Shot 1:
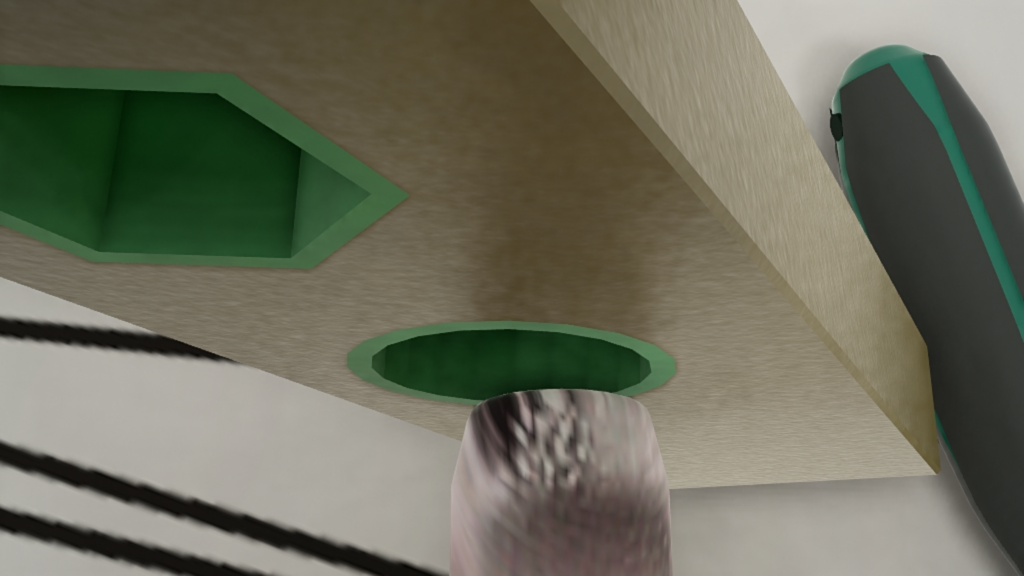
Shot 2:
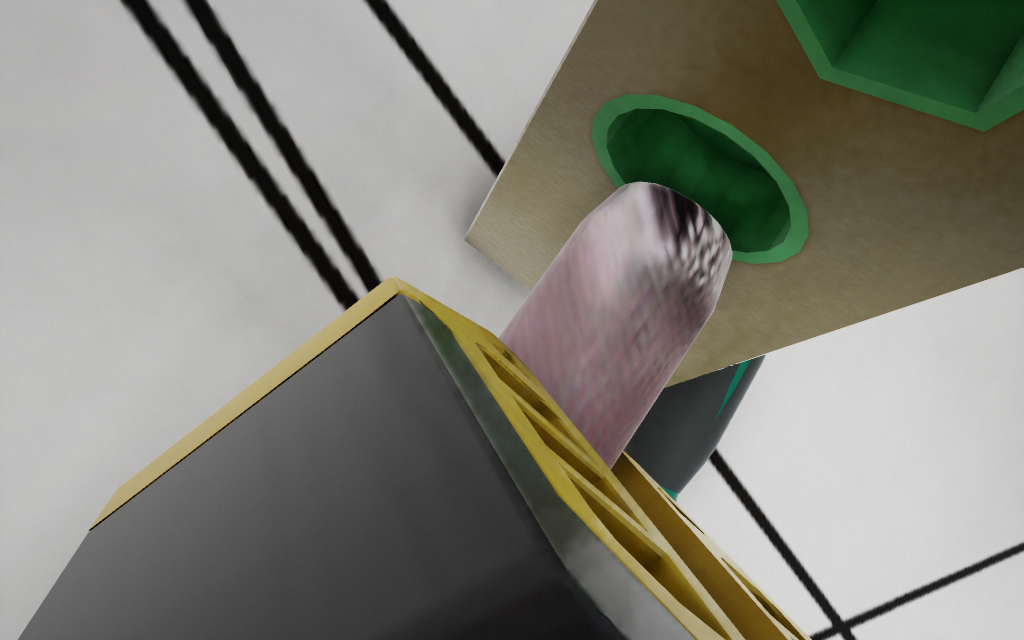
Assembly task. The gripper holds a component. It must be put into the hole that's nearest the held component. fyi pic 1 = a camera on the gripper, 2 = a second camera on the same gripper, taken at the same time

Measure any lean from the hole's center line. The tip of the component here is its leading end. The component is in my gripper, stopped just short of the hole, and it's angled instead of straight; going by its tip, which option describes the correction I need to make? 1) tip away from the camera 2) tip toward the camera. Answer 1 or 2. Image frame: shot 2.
1

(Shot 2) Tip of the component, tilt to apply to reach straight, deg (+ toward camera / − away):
-2°

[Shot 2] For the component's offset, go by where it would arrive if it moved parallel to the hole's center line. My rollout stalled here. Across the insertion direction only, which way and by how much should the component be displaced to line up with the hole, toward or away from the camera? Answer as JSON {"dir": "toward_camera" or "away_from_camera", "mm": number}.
{"dir": "toward_camera", "mm": 6.4}

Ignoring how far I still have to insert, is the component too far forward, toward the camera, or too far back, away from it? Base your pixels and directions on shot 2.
It's too far back.
